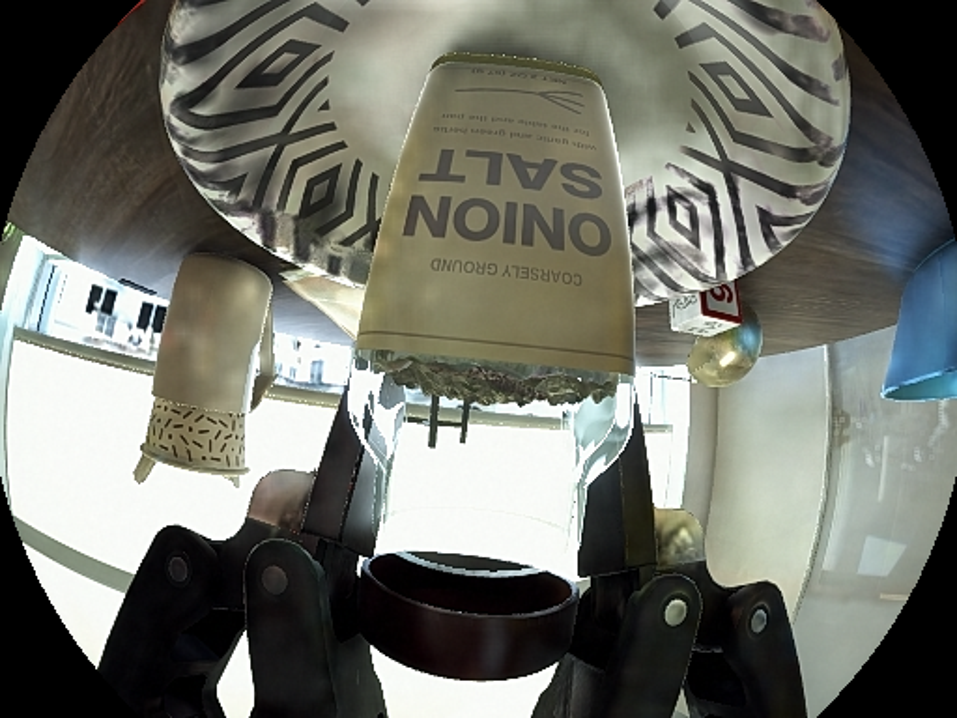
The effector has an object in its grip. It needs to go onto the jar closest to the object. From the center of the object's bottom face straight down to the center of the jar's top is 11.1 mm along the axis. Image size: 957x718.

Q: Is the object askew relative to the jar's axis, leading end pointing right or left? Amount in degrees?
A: Right, 2 degrees

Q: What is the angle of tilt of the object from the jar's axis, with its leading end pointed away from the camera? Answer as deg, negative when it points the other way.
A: 10

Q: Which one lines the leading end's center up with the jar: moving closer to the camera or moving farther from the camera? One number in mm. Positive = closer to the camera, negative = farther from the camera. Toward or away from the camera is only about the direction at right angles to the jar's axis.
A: 3.0

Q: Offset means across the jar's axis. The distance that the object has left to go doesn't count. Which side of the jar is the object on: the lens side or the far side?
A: the far side

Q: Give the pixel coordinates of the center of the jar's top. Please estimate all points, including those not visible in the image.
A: [476, 532]

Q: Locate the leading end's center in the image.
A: [470, 576]

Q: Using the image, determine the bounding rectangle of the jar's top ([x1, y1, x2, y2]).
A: [371, 506, 579, 575]

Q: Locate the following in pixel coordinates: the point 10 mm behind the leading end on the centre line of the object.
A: [464, 618]

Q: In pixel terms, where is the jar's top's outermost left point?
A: [376, 518]

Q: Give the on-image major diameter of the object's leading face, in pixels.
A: 220 px

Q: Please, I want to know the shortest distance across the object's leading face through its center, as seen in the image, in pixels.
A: 62 px

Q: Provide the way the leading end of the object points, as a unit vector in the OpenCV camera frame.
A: [0.13, -0.93, 0.34]

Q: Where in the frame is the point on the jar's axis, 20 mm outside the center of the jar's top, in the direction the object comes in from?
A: [467, 618]

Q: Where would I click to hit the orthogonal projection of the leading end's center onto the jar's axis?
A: [470, 583]

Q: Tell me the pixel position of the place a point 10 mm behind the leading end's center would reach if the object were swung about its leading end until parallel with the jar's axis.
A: [466, 615]
